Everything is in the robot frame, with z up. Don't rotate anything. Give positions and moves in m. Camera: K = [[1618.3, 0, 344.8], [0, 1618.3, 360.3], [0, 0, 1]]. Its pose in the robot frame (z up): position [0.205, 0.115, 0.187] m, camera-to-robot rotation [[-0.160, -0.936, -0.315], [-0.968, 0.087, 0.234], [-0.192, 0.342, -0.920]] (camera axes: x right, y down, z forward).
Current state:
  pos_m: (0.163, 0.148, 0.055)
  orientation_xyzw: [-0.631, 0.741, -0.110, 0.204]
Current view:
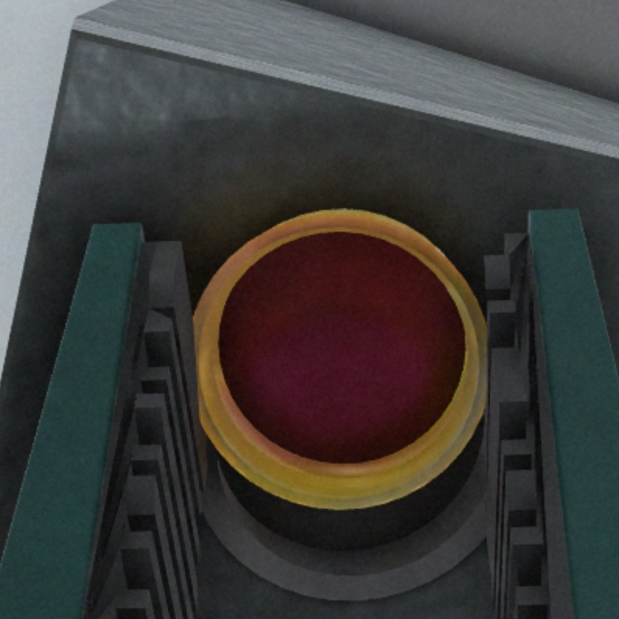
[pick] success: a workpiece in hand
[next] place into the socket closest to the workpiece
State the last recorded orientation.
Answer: [-0.631, 0.741, -0.110, 0.204]
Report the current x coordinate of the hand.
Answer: 0.163
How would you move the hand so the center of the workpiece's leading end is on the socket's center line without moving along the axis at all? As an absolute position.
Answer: (0.150, 0.148, 0.055)
